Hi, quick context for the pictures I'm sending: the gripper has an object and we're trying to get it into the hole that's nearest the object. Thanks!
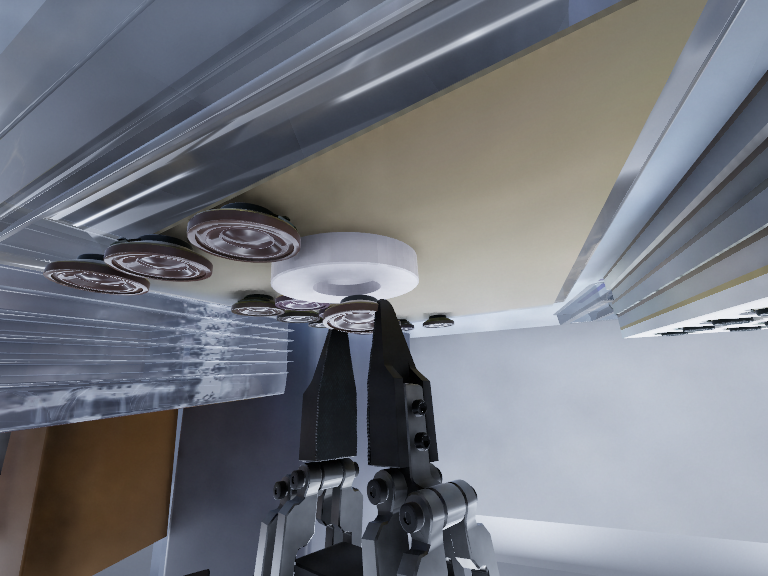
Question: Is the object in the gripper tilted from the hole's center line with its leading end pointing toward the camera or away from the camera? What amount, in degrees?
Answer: away, 9 degrees
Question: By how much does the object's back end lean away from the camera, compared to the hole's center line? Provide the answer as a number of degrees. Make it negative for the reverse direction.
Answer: -9
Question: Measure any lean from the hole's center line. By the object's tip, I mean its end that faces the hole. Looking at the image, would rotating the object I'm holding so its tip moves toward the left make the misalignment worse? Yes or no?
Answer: No
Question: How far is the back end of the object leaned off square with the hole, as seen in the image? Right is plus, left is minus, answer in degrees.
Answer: -2°
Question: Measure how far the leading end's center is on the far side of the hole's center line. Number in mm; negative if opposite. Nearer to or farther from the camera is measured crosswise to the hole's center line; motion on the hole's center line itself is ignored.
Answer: -5.8
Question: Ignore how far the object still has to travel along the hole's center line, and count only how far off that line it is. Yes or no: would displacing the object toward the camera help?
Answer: No
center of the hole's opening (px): [347, 287]
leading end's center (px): [359, 301]
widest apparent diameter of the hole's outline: 68 px
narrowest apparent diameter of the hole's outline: 18 px
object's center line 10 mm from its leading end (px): [359, 322]
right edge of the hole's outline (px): [380, 287]
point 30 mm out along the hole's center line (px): [348, 350]
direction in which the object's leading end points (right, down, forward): [-0.04, -0.91, 0.42]
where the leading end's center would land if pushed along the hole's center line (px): [359, 284]
